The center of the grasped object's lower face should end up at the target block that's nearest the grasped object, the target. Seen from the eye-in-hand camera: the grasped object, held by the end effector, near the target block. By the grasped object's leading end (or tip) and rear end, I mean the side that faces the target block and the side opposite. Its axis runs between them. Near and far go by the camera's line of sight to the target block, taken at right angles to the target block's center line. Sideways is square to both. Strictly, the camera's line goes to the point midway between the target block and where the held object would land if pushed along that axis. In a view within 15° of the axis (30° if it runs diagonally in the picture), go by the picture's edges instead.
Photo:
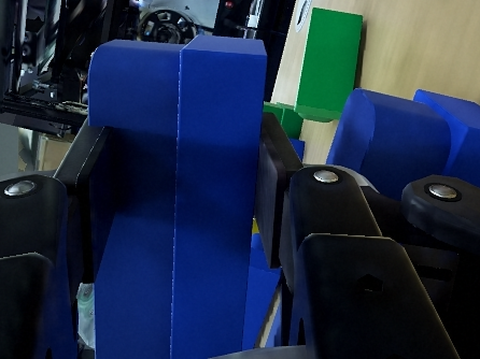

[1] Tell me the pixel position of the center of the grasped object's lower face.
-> (246, 260)
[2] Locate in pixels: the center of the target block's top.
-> (302, 276)
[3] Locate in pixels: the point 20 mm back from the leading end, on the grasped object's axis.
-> (178, 257)
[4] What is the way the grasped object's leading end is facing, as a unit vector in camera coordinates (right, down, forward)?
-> [1.00, 0.07, 0.06]
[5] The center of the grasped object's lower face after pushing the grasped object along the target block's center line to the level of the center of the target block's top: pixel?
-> (308, 271)
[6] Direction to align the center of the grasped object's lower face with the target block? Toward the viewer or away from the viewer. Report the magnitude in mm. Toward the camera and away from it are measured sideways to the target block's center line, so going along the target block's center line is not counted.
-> 6.5 mm away
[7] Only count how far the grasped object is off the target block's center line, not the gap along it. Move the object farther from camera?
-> Yes
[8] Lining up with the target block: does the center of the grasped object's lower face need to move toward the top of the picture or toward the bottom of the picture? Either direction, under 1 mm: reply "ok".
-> Down
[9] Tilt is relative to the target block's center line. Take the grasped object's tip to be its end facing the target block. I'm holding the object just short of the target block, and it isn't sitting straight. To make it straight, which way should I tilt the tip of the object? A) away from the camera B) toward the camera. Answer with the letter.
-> A
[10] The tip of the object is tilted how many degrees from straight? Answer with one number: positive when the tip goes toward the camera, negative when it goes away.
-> +6°
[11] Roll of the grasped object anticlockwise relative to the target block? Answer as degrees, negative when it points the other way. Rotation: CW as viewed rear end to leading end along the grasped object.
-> 4
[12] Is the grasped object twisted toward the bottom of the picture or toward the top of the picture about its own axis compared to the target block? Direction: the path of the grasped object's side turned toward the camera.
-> Up
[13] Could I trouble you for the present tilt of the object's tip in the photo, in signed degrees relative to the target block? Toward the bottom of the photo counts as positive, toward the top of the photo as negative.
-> -7°
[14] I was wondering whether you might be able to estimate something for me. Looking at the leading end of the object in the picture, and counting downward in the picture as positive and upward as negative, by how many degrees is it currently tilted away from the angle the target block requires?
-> -7°
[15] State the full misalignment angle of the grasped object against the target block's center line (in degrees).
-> 9
